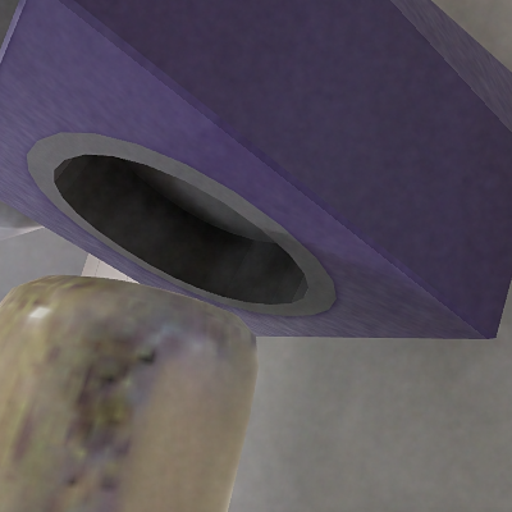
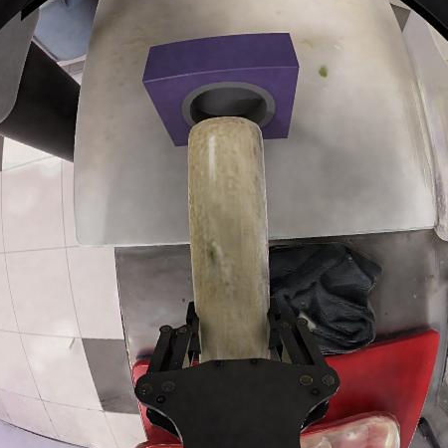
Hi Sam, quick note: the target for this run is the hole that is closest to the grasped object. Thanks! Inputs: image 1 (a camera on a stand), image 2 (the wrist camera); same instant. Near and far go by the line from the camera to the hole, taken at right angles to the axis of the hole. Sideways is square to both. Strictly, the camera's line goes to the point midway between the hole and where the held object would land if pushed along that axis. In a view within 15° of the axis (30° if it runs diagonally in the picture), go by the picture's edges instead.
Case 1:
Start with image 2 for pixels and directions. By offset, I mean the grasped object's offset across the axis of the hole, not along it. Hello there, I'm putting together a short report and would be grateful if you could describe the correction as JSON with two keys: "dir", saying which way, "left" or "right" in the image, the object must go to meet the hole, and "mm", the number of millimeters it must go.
{"dir": "right", "mm": 2.5}
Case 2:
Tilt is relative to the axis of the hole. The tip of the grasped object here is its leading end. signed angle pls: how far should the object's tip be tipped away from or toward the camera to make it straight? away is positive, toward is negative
+15.1°
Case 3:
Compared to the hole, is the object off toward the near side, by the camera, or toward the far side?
Toward the far side, 0.6 mm.
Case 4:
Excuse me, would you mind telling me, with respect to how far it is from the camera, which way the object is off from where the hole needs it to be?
Too far from the camera
